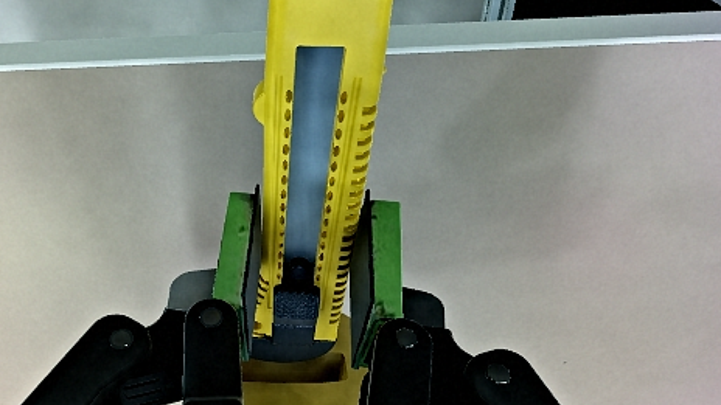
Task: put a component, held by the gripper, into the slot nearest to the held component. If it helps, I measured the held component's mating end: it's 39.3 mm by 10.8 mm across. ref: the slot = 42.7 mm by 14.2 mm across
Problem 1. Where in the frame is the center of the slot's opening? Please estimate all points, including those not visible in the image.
[287, 367]

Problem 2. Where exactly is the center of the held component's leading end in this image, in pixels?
[277, 351]

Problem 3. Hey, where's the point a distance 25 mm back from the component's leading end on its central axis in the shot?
[278, 317]

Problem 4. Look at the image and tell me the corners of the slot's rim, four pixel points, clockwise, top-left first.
[229, 352], [344, 352], [348, 382], [228, 383]

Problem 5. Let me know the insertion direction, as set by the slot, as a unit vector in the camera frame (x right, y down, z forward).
[0.02, 0.77, 0.63]

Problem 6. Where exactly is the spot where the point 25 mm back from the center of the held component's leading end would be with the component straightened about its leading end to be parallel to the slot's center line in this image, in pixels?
[278, 302]

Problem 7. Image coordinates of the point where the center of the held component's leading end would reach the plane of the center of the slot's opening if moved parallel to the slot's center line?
[277, 363]

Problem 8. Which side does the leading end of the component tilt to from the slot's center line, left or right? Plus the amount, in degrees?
0°

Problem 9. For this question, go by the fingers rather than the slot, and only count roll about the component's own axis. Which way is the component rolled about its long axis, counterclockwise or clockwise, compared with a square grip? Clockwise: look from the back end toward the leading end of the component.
counterclockwise

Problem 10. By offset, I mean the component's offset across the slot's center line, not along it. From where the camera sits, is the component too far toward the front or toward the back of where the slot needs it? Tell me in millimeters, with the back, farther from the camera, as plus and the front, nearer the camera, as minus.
+2 mm

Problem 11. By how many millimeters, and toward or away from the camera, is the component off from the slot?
2 mm away from the camera.

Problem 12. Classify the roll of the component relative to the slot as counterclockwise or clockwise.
clockwise

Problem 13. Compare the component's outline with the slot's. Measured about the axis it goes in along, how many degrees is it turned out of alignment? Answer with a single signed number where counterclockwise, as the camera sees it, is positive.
-4 degrees

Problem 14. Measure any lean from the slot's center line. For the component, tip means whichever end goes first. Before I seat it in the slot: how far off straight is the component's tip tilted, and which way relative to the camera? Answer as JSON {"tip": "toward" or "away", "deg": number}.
{"tip": "away", "deg": 14}
